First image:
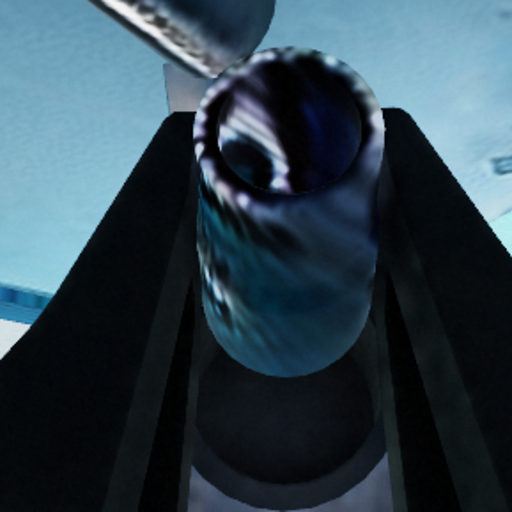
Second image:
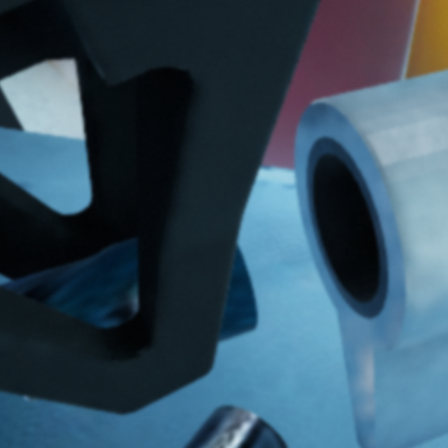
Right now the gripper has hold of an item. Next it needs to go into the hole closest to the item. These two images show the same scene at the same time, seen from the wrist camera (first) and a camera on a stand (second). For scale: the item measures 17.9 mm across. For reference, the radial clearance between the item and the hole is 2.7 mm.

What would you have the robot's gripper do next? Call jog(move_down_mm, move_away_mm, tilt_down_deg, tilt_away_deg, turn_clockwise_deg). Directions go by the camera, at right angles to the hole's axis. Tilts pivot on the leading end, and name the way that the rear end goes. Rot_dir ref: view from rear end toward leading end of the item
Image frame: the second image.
jog(-1.6, -1.6, -2, -1, 0)
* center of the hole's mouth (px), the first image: (285, 369)
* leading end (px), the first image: (287, 288)
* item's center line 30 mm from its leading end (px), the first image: (289, 139)
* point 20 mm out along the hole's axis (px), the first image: (288, 301)
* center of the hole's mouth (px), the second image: (344, 229)
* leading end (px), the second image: (235, 272)
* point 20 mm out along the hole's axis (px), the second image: (219, 265)
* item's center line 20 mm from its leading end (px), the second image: (100, 315)
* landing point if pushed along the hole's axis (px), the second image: (343, 240)
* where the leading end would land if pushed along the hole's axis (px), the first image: (284, 349)
